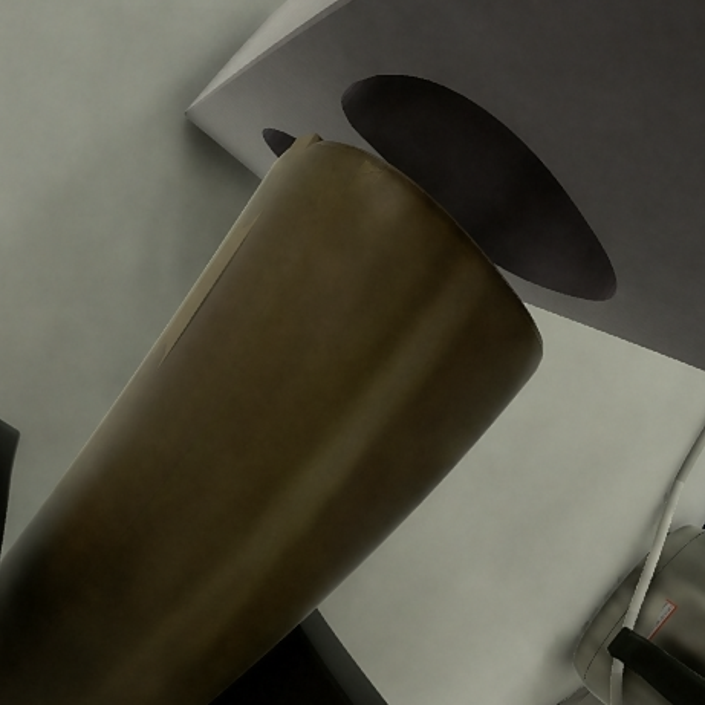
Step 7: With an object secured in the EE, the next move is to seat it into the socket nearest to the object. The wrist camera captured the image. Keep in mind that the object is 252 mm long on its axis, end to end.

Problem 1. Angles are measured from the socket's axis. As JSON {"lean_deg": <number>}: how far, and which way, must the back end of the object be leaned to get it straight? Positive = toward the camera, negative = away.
{"lean_deg": -4.5}

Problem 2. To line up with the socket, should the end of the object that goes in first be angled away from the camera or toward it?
toward

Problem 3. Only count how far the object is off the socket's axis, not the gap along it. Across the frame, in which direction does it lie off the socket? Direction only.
left

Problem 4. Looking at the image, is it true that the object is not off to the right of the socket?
Yes

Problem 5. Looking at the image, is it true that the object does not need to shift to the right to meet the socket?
No
